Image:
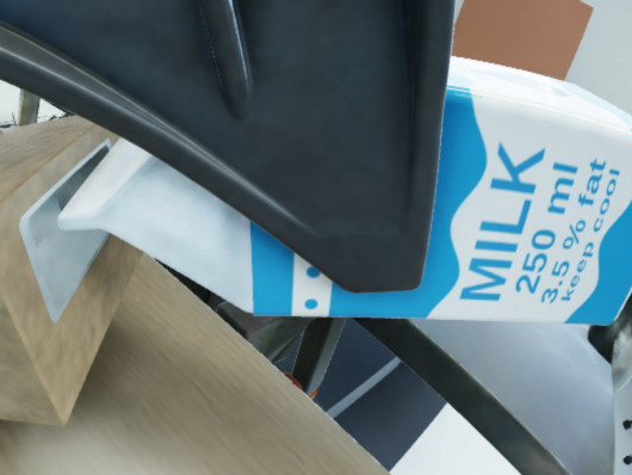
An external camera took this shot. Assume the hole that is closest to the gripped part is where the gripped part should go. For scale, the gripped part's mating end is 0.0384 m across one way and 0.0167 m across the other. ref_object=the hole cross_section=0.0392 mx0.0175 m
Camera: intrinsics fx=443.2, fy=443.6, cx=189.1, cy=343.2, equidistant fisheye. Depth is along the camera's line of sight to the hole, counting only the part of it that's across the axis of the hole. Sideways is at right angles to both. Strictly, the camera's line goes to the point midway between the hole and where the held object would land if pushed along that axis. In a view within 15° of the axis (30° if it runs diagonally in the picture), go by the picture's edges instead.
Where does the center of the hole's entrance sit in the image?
(84, 215)
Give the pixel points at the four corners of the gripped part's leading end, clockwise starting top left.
(117, 135), (119, 148), (59, 233), (53, 216)
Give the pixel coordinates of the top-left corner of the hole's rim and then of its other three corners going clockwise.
(24, 221), (107, 141), (121, 211), (57, 314)
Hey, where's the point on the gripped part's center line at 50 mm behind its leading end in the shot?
(362, 166)
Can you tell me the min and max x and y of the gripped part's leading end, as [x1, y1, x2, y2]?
[53, 135, 119, 233]
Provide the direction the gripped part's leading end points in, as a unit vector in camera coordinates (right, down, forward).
[-0.98, -0.01, 0.18]
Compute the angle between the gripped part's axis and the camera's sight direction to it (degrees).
68°
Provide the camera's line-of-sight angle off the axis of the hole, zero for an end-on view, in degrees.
65°
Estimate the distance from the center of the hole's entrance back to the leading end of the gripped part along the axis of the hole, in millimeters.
1.6 mm
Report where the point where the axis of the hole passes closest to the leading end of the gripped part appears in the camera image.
(92, 214)
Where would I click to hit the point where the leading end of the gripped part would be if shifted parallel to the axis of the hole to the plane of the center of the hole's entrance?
(84, 176)
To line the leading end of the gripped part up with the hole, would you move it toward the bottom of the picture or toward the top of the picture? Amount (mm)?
Down, 7.6 mm
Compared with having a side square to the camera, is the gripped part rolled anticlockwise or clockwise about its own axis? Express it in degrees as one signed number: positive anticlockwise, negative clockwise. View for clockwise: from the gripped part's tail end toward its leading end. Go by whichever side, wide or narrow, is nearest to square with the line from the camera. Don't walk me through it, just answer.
22
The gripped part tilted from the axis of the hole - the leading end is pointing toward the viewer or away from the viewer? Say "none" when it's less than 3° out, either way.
none
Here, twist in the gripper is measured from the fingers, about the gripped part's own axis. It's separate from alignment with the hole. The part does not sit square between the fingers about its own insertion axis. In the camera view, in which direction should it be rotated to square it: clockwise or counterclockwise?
Clockwise
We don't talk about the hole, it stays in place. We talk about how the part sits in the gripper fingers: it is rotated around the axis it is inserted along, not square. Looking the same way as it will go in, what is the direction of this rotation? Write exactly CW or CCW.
CCW
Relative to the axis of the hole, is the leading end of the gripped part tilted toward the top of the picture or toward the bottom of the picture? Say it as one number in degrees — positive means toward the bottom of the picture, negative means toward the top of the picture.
0
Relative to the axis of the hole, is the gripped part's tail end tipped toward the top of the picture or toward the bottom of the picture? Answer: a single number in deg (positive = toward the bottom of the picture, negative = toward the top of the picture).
0
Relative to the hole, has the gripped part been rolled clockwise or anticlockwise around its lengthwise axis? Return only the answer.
Anticlockwise
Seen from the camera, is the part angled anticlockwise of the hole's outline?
Yes
